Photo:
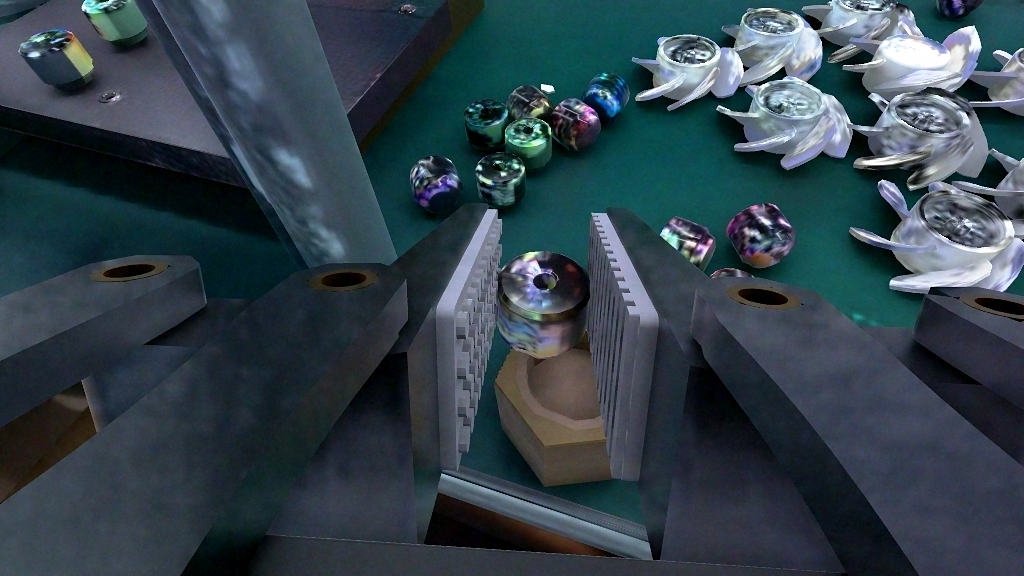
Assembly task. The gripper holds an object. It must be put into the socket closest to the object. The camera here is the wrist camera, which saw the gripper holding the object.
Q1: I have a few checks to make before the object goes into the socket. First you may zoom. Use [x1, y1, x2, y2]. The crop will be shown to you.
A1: [400, 200, 690, 490]
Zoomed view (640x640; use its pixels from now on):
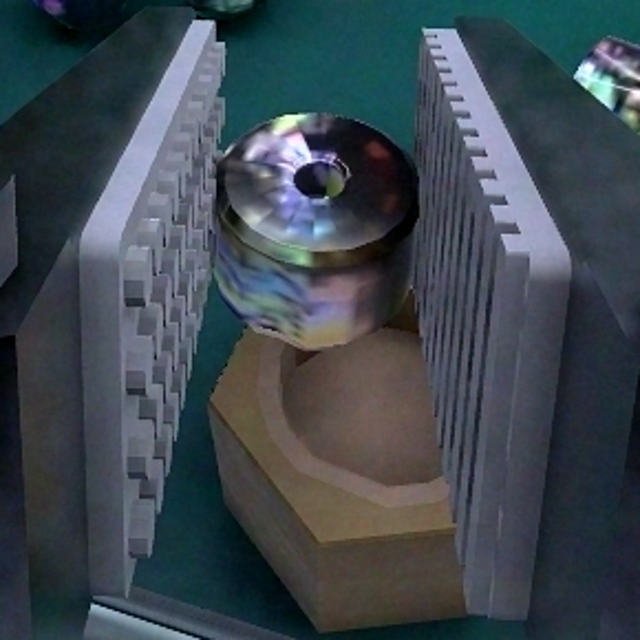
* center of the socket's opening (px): (389, 379)
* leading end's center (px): (309, 296)
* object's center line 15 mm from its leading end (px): (318, 192)
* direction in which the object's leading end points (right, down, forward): [-0.01, 0.68, 0.73]
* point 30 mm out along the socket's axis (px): (403, 226)
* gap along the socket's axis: 19.6 mm
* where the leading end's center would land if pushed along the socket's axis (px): (311, 387)
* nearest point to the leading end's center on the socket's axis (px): (398, 287)

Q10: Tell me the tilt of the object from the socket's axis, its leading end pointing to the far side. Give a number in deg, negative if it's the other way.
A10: -7

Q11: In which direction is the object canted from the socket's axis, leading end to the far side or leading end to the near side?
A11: near side

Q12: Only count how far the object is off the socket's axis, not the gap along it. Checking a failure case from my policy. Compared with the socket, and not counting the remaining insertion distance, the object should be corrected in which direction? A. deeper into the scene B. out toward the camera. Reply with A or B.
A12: A

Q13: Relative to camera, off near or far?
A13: Near

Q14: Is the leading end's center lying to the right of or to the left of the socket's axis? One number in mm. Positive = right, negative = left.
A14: -8.7

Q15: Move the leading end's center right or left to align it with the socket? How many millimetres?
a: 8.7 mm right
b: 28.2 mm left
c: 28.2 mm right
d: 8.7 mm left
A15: a
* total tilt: 7 deg
